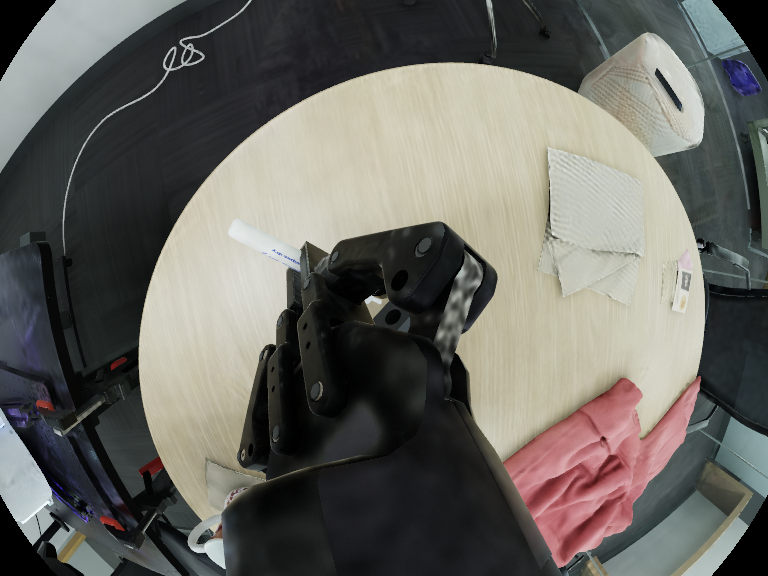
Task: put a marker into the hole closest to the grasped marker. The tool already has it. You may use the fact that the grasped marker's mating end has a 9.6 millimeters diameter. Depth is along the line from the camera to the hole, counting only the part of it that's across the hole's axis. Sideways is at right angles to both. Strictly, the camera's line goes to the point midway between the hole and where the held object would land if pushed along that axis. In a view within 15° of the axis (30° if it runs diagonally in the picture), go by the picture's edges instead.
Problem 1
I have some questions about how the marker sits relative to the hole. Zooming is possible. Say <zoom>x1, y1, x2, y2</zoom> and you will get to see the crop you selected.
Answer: <zoom>340, 270, 440, 370</zoom>
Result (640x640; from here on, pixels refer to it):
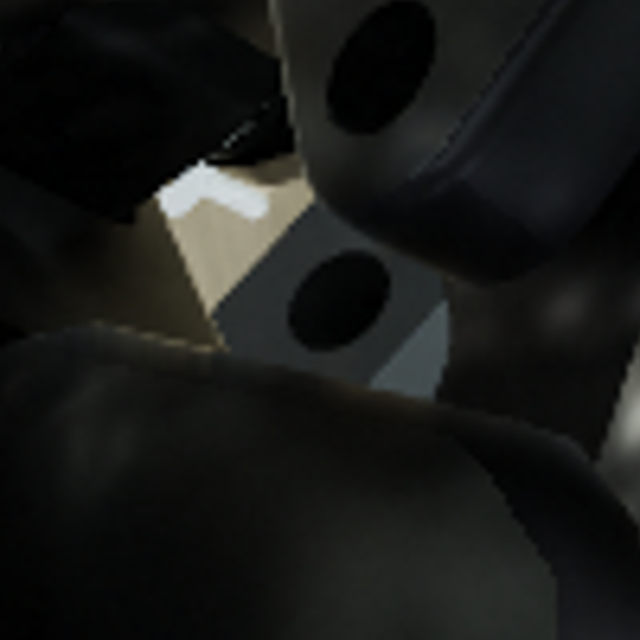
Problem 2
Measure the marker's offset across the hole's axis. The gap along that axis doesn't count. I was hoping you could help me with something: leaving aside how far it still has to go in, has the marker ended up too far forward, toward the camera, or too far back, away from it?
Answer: forward
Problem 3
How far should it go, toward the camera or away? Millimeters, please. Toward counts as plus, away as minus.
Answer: -3.7 mm
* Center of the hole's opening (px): [338, 300]
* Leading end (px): [263, 209]
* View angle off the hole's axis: 45 degrees
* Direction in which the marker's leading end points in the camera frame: [0.72, 0.39, 0.58]
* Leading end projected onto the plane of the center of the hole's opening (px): [360, 312]
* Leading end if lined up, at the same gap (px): [241, 197]
